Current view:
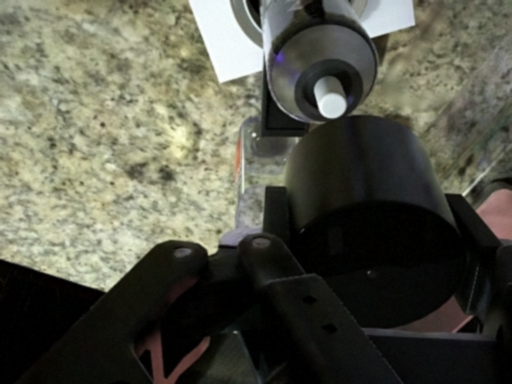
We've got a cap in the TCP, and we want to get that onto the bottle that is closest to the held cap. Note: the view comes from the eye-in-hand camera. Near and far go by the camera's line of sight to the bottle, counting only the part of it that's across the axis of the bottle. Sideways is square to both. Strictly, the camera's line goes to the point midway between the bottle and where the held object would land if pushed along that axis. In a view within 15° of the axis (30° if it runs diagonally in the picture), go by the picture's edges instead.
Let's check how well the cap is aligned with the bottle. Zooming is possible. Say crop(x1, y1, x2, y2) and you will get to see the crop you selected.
crop(220, 80, 450, 310)
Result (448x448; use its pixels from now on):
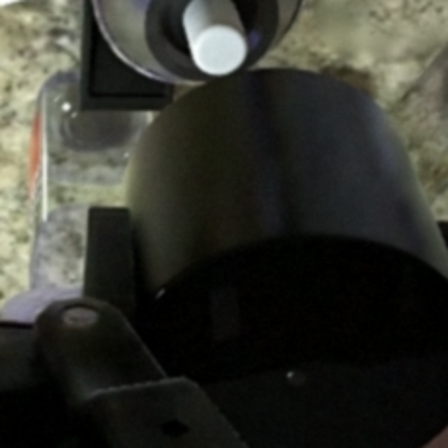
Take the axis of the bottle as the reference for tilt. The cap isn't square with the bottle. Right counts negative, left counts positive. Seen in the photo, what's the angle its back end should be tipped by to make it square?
-4°
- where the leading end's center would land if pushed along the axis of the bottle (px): (229, 83)
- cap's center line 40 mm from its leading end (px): (290, 346)
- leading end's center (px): (264, 193)
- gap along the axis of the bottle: 40.9 mm
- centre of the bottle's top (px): (220, 52)
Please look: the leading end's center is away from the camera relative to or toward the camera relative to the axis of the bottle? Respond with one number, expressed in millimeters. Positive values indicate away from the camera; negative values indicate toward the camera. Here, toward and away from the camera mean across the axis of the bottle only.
7.9
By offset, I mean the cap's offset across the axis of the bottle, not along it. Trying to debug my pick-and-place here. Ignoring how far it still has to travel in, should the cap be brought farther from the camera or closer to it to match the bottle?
Closer
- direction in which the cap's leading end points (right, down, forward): [0.06, -0.59, 0.80]
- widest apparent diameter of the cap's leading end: 288 px
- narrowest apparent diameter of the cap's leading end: 230 px
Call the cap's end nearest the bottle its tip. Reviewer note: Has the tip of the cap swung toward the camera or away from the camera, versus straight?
The tip has swung 2° away from the camera.
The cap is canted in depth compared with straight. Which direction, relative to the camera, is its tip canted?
Away from the camera
